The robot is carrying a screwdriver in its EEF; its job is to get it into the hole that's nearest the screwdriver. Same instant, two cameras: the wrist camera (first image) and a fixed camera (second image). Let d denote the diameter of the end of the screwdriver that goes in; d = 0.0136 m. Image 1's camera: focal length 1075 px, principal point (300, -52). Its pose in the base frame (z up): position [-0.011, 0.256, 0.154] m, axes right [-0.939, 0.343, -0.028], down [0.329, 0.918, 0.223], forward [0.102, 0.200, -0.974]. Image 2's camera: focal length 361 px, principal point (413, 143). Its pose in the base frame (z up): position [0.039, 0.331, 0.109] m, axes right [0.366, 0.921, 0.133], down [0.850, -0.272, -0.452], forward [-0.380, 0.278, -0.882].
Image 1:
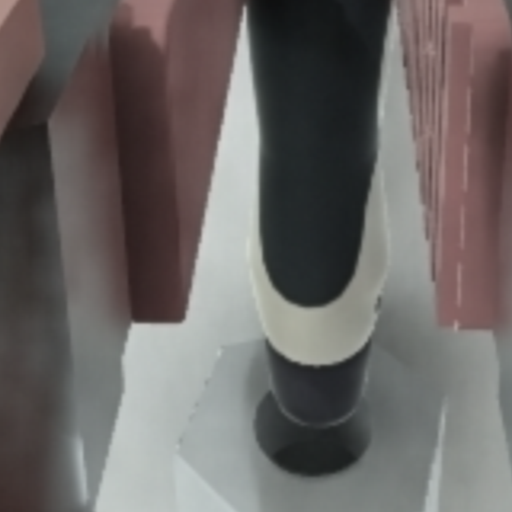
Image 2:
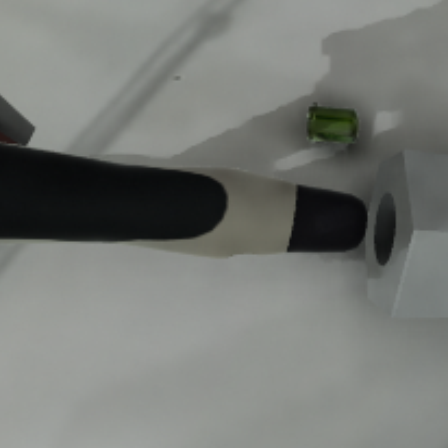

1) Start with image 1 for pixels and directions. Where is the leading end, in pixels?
(317, 399)
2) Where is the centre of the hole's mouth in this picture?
(313, 422)
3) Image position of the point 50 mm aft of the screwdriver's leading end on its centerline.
(319, 86)
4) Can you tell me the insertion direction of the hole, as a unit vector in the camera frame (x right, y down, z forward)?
[0.00, 0.90, 0.44]
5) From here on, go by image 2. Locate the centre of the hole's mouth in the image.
(384, 228)
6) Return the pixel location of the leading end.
(363, 223)
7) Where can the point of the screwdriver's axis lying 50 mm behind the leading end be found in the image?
(65, 198)
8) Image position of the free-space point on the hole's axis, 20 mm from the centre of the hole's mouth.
(288, 221)
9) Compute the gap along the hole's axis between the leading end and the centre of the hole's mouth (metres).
0.0048 m
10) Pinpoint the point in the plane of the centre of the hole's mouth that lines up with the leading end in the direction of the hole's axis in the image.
(384, 225)
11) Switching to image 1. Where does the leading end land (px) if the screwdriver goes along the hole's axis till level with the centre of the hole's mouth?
(317, 425)
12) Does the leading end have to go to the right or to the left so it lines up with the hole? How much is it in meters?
left, 0.0005 m
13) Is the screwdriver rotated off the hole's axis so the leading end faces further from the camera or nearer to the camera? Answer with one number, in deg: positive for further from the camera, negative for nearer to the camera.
3.1
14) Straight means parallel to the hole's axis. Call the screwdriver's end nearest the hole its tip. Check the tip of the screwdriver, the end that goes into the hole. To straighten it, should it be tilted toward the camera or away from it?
Toward the camera
